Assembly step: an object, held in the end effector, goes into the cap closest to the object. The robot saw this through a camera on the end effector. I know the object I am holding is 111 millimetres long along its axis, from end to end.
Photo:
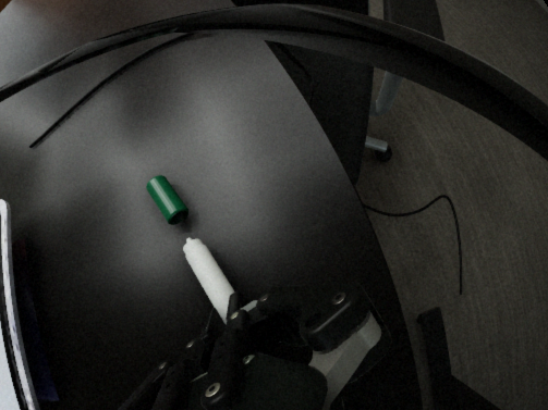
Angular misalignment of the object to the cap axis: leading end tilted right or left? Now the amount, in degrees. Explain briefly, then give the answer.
Leading end at [187, 238]
50 mm back along its center line: [221, 294]
If it were straight, that would be at [225, 293]
The difference has a component of 4.0 px left
At about 1.47 px/mm, that's 4.0 / 1.47 = 2.7 mm
Its rear end leans asin(2.7 / 50) = 3° that way, so its leading end points right
Final answer: Right, 3°

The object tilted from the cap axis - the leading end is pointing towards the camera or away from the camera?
Away
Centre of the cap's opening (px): [179, 217]
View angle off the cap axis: 63°
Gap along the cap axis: 18.5 mm
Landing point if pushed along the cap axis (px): [175, 219]
